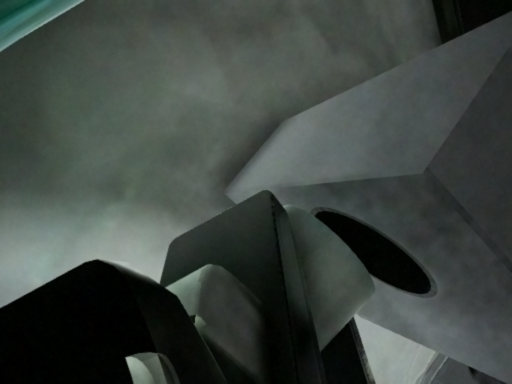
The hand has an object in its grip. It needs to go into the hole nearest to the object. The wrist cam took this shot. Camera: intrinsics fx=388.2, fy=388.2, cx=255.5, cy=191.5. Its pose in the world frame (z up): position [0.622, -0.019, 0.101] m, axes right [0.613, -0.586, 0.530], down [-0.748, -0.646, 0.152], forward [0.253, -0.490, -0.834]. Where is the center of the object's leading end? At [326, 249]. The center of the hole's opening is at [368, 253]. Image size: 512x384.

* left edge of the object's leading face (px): [283, 208]
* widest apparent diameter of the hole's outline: 137 px
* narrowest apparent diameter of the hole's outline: 39 px
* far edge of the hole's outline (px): [356, 265]
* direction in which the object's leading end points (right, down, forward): [0.72, -0.65, 0.23]
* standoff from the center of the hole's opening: 4.3 mm
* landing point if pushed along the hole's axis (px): [339, 231]
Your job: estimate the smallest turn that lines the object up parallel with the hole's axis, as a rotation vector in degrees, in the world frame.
[0, 5, 6]
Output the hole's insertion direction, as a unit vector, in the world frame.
[1.00, 0.00, 0.00]
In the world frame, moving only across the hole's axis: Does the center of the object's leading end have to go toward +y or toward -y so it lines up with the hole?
-y
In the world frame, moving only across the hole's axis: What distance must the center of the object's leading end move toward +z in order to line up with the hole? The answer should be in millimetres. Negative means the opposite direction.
+4.2
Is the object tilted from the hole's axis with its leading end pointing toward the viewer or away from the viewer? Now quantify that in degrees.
1° away
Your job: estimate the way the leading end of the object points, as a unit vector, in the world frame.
[0.99, -0.11, 0.09]
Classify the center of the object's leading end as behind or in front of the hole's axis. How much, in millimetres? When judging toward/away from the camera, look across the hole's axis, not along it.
0.8 mm in front
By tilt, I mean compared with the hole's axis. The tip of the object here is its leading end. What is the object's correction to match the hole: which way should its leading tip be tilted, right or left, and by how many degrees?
Left, 8 degrees
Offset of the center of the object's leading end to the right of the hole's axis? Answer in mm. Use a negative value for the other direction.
-6.6
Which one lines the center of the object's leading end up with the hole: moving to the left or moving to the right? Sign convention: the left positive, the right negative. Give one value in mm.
-6.6
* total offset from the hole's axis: 6.6 mm
